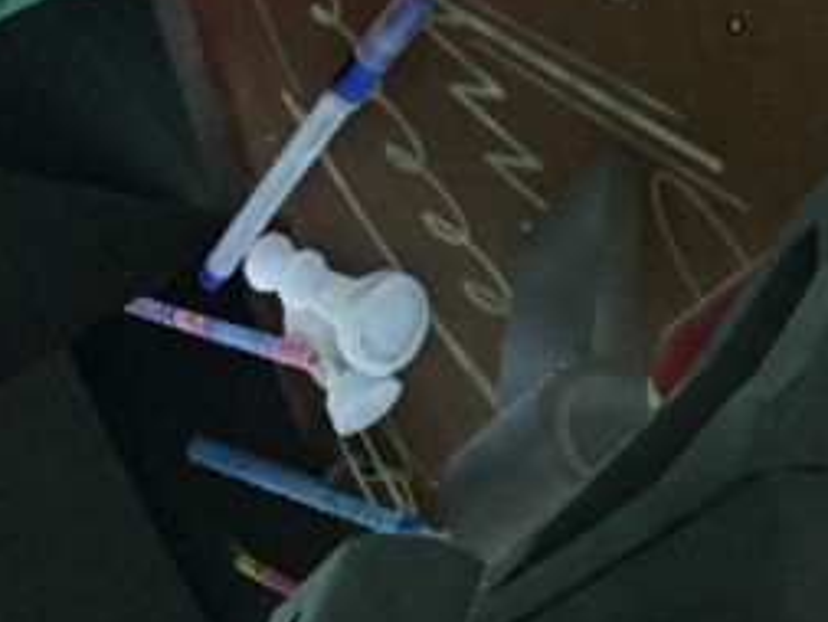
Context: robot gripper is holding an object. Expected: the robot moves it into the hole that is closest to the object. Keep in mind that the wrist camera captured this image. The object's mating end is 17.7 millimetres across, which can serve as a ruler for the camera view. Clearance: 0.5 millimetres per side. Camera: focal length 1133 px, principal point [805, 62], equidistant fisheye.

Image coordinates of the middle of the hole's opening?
[615, 433]

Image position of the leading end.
[668, 394]

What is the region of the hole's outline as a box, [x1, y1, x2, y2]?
[568, 385, 660, 482]

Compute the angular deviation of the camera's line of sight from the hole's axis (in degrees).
38°

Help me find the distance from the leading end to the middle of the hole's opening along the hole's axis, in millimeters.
22.1 mm

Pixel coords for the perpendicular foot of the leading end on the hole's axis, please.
[683, 385]

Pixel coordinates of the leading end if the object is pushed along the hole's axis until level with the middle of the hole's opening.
[601, 441]

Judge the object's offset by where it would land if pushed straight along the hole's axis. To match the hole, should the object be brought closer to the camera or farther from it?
Farther
